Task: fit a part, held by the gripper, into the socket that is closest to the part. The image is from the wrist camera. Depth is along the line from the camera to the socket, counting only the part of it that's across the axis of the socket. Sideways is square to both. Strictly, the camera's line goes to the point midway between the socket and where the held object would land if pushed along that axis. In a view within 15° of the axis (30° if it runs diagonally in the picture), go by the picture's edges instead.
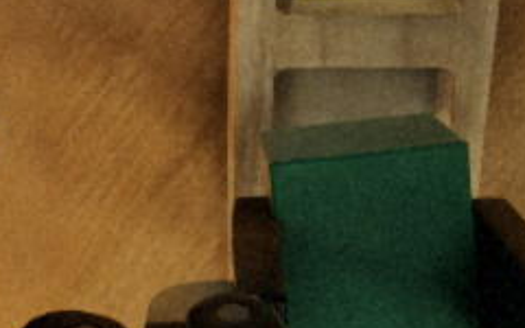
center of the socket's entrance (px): [359, 154]
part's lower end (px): [351, 209]
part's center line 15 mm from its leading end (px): [367, 236]
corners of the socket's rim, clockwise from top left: [272, 67], [456, 67], [439, 235], [267, 236]
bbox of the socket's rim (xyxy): [267, 67, 456, 236]
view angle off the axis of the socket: 27.1°
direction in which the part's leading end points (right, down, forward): [-0.04, -0.17, 0.98]
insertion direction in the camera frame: [-0.04, -0.35, 0.94]
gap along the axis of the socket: 28 mm
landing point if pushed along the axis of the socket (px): [329, 145]
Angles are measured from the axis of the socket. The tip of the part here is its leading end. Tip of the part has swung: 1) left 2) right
1
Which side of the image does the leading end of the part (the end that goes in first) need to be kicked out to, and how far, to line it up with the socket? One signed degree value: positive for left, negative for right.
-4.1°
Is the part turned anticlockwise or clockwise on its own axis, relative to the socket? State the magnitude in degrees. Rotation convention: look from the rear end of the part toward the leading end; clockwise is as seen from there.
6.2° anticlockwise
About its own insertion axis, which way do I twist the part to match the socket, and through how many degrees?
Clockwise, through 6.2 degrees.
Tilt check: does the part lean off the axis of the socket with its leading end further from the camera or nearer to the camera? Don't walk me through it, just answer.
further
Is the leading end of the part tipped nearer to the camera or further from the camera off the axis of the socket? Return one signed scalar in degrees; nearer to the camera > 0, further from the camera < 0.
-9.9
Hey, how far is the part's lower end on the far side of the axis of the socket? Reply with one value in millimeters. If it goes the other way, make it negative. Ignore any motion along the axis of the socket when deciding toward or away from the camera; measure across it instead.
-4
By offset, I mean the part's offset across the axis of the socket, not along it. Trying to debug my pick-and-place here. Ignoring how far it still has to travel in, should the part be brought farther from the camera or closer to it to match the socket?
Farther
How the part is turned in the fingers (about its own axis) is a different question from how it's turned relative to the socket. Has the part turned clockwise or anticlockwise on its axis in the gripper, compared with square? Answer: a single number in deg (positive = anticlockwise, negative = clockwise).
6.7
